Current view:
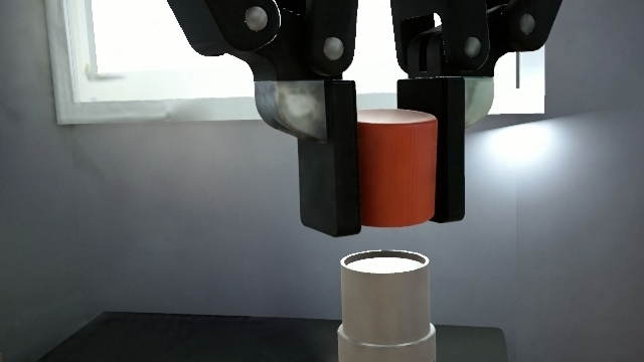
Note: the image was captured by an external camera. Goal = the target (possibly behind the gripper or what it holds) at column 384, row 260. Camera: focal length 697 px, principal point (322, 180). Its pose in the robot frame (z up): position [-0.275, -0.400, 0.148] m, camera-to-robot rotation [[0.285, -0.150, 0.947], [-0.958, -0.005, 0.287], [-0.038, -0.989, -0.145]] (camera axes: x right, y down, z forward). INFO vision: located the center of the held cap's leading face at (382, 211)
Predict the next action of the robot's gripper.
Swing the held cap's rear end 3 degrees to the left and 6 degrees away from the viewer, pivoting on its lower end. Shift the held cap 4 mm away from the viewer. Then slide it straight on.
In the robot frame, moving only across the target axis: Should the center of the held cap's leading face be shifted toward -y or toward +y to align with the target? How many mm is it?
+y, 1 mm
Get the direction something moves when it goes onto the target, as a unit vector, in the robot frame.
[0.00, 0.00, -1.00]
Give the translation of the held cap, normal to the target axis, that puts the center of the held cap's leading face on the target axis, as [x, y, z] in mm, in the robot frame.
[3.5, 0.5, 0.0]
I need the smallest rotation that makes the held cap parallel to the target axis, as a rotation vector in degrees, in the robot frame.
[-4, 5, 0]
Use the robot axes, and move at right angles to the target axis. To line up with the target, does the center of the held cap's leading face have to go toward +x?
yes
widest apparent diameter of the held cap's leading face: 103 px
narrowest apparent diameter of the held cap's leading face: 30 px
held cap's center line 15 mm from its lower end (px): (384, 155)
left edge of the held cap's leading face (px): (331, 210)
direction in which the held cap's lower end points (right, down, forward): [-0.01, 0.97, 0.25]
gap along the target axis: 14 mm
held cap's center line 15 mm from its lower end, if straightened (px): (380, 154)
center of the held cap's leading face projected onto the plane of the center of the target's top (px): (383, 264)
